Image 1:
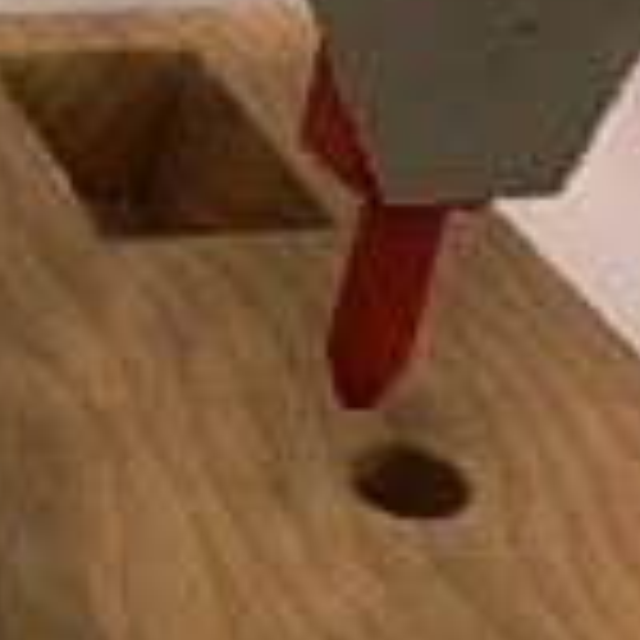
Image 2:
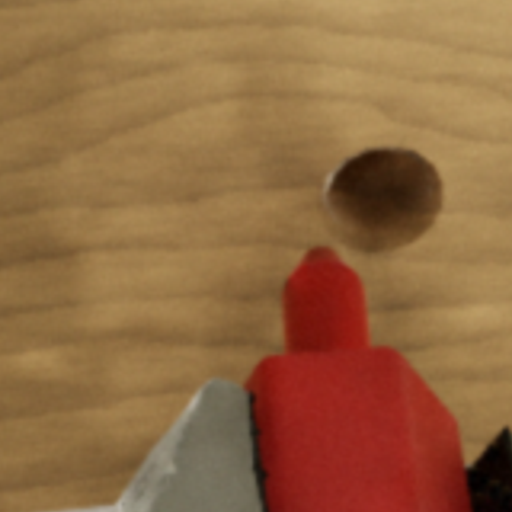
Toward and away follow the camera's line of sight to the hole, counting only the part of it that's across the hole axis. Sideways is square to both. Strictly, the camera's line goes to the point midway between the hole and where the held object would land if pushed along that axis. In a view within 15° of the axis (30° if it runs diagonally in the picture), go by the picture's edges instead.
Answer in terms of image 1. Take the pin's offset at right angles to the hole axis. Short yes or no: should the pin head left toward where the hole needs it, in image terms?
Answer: No
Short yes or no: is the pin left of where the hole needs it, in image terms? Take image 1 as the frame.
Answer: Yes
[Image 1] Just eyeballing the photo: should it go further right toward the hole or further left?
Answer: It should go further right.
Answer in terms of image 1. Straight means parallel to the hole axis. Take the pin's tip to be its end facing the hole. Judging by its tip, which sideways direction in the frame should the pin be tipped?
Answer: Left
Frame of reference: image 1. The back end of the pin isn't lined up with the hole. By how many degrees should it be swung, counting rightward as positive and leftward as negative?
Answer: +3.2°
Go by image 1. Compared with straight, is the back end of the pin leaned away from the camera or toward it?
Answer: Away from the camera
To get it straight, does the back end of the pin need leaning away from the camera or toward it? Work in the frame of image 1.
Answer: Toward the camera
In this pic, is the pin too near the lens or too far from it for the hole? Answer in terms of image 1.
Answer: Too far
